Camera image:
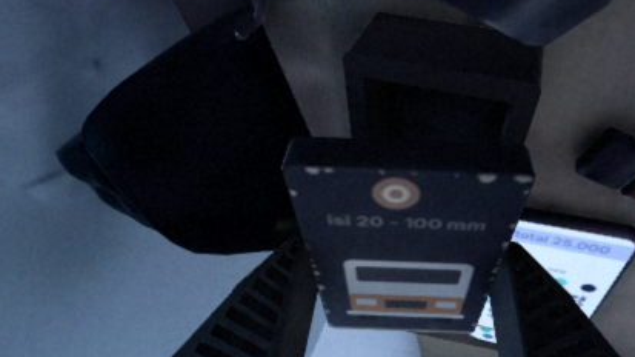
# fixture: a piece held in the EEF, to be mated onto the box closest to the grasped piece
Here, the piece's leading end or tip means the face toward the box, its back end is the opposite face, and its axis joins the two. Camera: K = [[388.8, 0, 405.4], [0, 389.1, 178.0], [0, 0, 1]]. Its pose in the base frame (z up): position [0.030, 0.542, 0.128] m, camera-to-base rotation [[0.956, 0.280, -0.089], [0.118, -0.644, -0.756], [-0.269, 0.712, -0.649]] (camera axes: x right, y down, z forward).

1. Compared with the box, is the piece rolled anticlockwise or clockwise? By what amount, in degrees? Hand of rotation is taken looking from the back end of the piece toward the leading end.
0°
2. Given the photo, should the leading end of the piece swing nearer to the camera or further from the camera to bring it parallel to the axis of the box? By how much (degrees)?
3° nearer
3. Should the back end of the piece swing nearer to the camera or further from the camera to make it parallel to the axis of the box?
further
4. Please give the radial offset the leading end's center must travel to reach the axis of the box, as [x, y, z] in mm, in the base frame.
[0.2, 2.6, 0.0]
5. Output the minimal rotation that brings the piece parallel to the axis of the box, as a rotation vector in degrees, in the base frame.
[2, -14, 0]
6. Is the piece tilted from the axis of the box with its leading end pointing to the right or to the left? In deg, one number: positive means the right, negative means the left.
-14
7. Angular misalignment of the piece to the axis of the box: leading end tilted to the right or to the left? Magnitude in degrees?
14° left
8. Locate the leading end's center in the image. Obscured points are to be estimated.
(405, 247)
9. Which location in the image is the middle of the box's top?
(427, 178)
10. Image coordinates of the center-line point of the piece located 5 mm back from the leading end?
(404, 260)
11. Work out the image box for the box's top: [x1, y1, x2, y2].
[340, 49, 545, 262]
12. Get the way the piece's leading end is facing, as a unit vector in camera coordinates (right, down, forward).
[0.03, -0.73, 0.68]
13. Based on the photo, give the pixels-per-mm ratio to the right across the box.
2.6
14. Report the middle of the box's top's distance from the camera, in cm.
14.7 cm
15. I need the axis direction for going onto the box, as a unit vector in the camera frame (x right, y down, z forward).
[0.27, -0.71, 0.65]
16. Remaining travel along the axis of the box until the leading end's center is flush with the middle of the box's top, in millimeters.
30.2 mm
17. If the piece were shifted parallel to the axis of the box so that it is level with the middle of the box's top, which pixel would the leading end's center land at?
(426, 182)
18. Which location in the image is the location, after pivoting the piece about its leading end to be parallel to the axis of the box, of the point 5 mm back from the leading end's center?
(400, 260)
